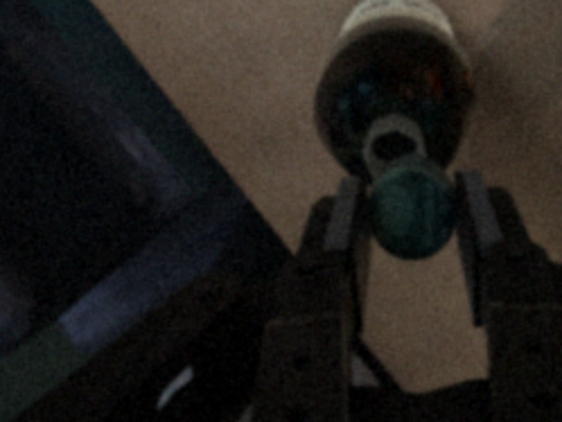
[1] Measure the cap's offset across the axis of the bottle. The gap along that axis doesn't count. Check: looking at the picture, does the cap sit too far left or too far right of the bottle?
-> Too far right

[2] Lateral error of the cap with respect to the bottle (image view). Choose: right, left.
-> Right

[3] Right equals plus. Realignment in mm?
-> -5.2 mm

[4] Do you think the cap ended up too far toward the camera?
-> No

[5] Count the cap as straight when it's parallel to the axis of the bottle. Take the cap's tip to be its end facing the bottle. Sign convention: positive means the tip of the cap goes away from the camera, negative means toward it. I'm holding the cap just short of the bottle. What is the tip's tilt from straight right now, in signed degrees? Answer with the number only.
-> 12

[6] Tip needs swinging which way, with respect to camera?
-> Toward the camera.
